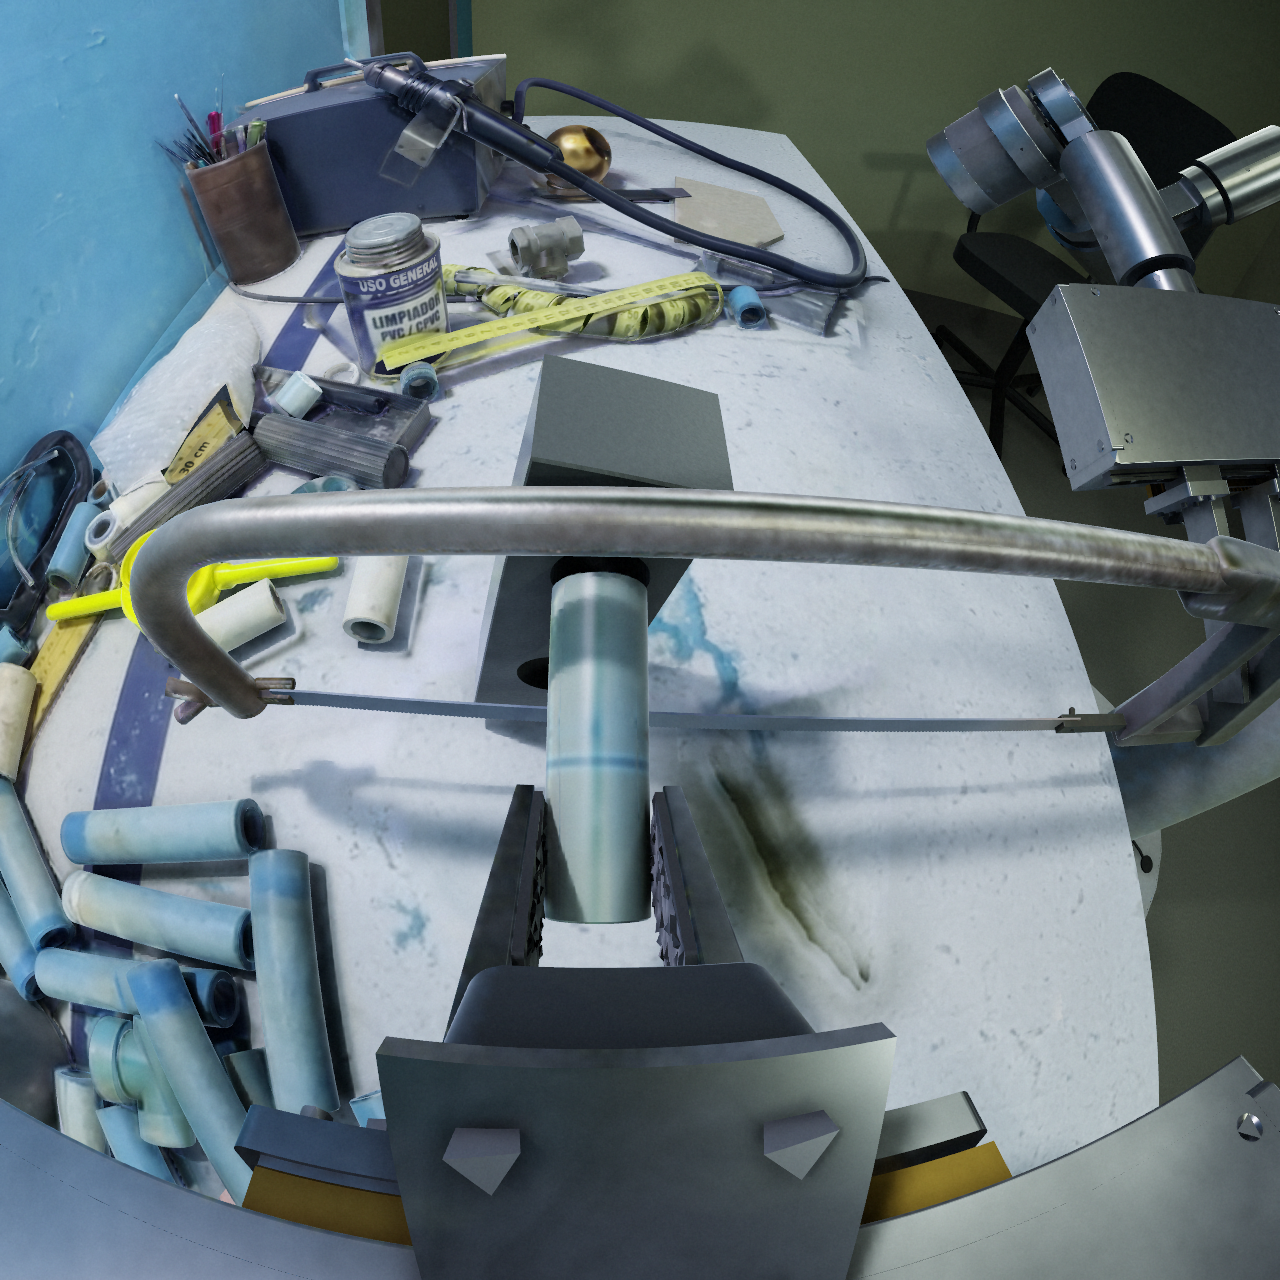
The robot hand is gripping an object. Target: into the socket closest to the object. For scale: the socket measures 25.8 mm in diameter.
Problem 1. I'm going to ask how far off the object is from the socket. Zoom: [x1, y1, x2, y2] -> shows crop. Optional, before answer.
[330, 490, 910, 1070]
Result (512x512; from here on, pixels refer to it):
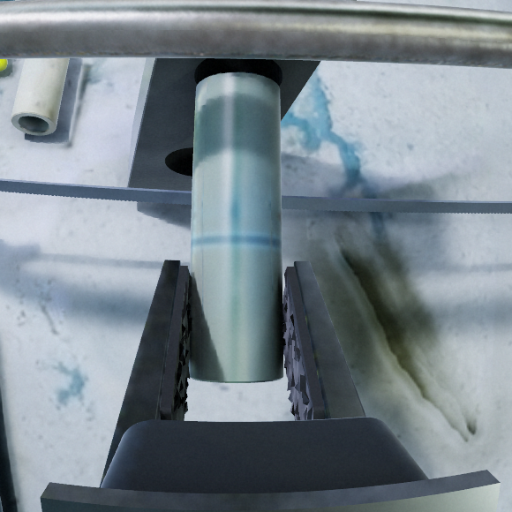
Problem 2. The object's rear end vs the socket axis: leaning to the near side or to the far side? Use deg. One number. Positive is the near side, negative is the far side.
-9
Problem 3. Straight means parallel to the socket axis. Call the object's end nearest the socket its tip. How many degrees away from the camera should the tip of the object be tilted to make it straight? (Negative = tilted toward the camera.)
9°
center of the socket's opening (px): [238, 77]
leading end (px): [237, 89]
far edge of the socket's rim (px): [238, 101]
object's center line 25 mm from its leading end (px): [236, 173]
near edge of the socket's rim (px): [238, 50]
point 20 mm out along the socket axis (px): [238, 138]
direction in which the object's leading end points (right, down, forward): [-0.01, -0.94, 0.33]
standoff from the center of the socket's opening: 3.9 mm
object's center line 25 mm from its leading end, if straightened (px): [237, 168]
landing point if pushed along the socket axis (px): [238, 77]
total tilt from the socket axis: 9°
